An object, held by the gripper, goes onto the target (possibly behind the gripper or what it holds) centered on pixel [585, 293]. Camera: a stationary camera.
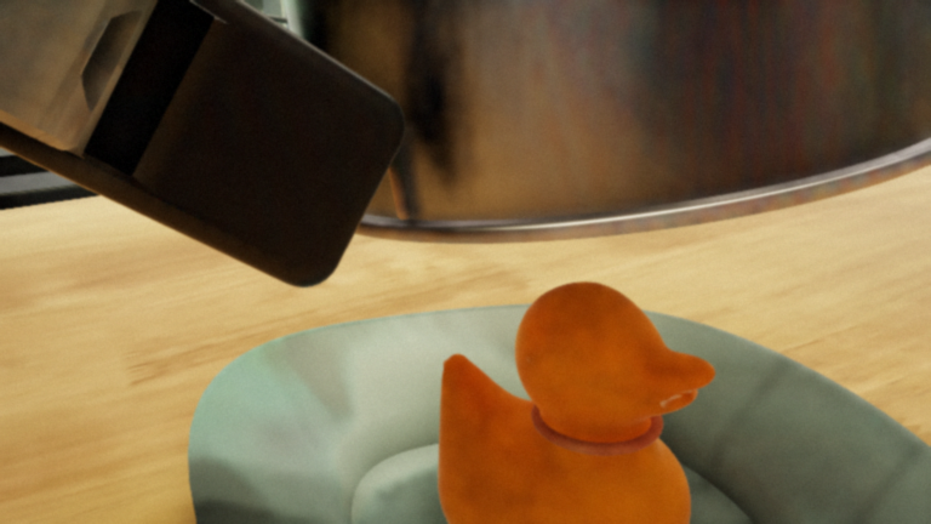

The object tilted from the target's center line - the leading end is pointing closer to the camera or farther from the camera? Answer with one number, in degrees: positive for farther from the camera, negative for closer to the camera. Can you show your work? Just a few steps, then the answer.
If it were straight, the object would be seen about 78° from end-on
It's seen about 79° from end-on
Its top leans 79 - 78 = 1° farther from the camera, so its leading end points closer to the camera
So: -1
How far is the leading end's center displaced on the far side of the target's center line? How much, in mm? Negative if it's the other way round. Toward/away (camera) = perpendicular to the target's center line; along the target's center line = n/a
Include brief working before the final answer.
Leading end at [619, 147], target at [585, 293]
Gap along the axis ≈ 23.0 mm
Pushed straight on, it lands at [614, 285]
Its miss has a component of 9.5 px farther from the camera
Scale that way ≈ 2.3 px/mm
Offset = 9.5 / 2.3 = 4.1 mm
So: 4.1
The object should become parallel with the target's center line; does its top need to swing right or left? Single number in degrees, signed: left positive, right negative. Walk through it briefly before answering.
Leading end at [619, 147]
10 mm back along its center line: [612, 82]
If it were straight, that would be at [622, 82]
The difference has a component of 10.0 px left
At about 6.71 px/mm, that's 10.0 / 6.71 = 1.5 mm
Its top leans asin(1.5 / 10) = 9° that way, so its leading end points right
So: -9
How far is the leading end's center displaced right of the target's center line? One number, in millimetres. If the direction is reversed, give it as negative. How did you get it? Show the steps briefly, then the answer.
Leading end at [619, 147], target at [585, 293]
Gap along the axis ≈ 23.0 mm
Pushed straight on, it lands at [614, 285]
Its miss has a component of 28.9 px right
Scale that way ≈ 6.2 px/mm
Offset = 28.9 / 6.2 = 4.7 mm
So: 4.7
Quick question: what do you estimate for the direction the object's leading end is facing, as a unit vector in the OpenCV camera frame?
[0.17, 0.94, 0.30]
